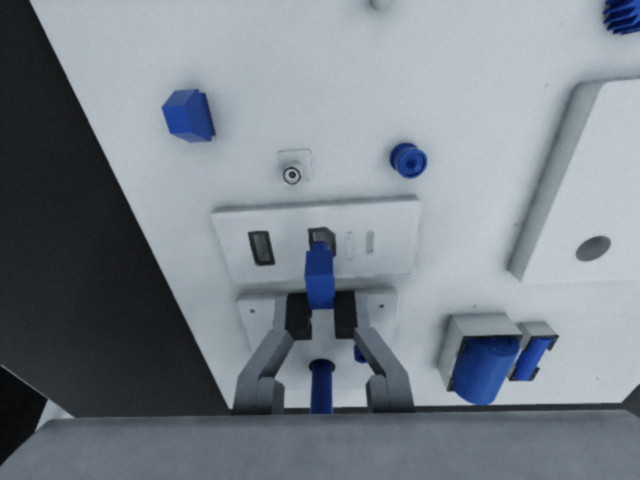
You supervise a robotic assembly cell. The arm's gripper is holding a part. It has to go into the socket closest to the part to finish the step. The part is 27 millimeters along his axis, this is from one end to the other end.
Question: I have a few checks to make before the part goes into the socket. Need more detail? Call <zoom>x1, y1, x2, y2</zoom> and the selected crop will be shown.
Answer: <zoom>260, 220, 400, 360</zoom>
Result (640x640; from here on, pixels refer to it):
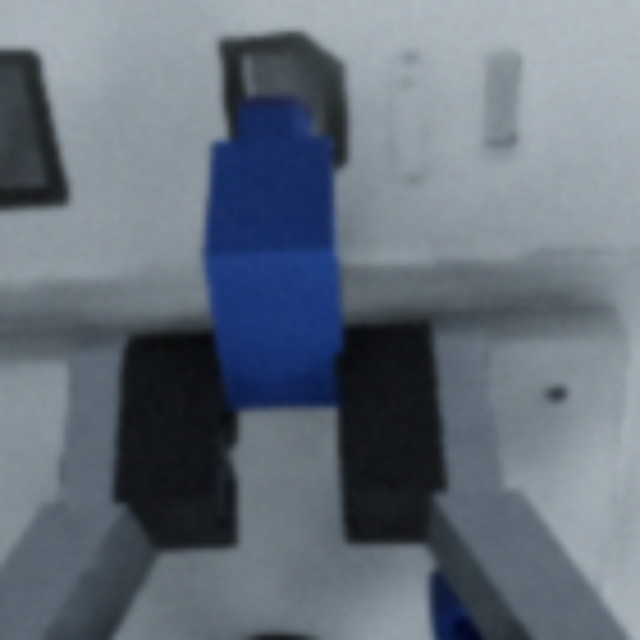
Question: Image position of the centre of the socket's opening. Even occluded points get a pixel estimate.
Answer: [286, 116]
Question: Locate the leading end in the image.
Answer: [280, 156]
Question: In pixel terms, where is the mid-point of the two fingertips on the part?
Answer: [282, 336]
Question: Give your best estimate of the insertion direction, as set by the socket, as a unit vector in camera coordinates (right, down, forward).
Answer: [0.02, -0.50, 0.87]
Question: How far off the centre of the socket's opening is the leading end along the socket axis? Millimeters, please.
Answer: 18.6 mm
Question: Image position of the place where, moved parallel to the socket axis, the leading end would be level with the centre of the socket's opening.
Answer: [283, 75]
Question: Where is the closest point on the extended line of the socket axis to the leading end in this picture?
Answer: [283, 200]
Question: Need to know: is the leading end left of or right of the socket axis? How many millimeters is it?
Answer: 0.5 mm left
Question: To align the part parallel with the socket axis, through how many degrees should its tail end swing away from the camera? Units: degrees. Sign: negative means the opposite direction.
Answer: -6
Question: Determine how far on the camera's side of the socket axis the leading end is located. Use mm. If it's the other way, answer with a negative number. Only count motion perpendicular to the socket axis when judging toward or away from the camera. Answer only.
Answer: +6.1
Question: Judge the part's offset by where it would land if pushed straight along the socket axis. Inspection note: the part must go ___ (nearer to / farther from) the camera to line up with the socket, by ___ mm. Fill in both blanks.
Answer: Farther from, 6.1 mm
